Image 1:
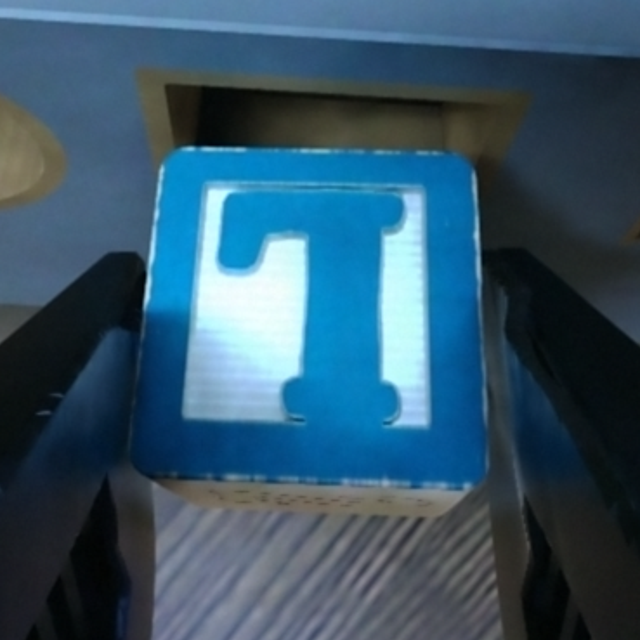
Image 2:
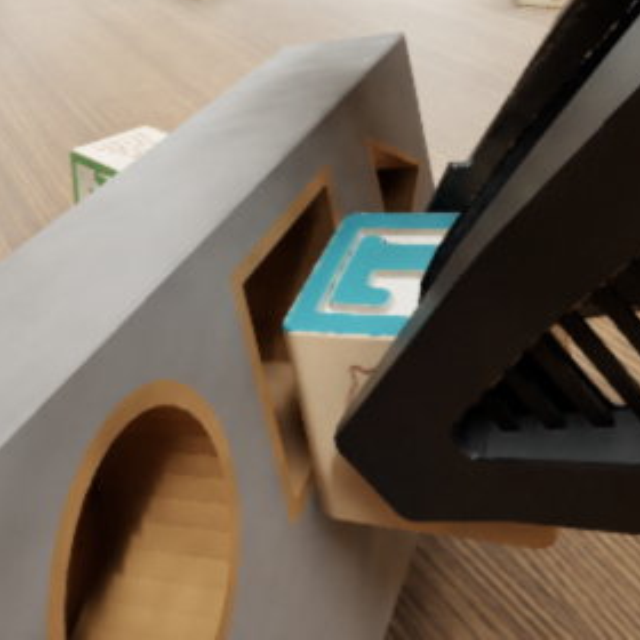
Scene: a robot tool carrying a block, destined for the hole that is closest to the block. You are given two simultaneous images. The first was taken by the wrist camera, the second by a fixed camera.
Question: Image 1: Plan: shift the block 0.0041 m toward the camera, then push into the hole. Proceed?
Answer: Not yet. Swing the block's rear end 3° toward the camera, pivoting on its leading end. Turn it 5° clockwise, as seen from its rear end. Then make that move, and slide it straight in.
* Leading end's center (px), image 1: (321, 203)
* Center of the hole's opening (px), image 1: (323, 168)
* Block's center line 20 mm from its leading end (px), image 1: (315, 389)
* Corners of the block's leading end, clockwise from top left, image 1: (164, 144), (472, 149), (444, 250), (205, 245)
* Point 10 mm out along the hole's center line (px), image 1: (319, 255)
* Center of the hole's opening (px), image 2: (311, 330)
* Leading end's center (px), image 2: (332, 356)
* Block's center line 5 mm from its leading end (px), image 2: (366, 358)
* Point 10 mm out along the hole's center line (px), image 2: (379, 331)
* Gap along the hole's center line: 0.0022 m
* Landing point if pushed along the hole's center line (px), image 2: (317, 356)
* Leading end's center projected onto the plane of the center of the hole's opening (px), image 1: (321, 185)
